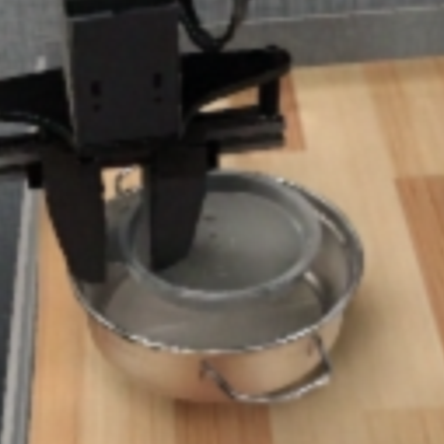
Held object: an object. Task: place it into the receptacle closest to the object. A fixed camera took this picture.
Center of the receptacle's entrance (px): (212, 253)
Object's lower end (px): (217, 248)
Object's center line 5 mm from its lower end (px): (217, 237)
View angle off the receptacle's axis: 51 degrees
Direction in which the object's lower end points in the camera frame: [0.13, 0.67, 0.73]
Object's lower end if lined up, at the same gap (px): (211, 239)
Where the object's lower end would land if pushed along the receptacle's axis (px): (217, 262)
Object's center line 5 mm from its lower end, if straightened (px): (217, 236)

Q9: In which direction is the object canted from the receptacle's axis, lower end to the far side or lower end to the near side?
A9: Far side

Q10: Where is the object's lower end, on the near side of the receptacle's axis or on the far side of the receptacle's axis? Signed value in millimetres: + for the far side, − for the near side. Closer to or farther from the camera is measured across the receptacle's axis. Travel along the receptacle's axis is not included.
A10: -5.2

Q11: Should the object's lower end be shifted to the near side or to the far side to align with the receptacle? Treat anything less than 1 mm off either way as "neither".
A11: Far side
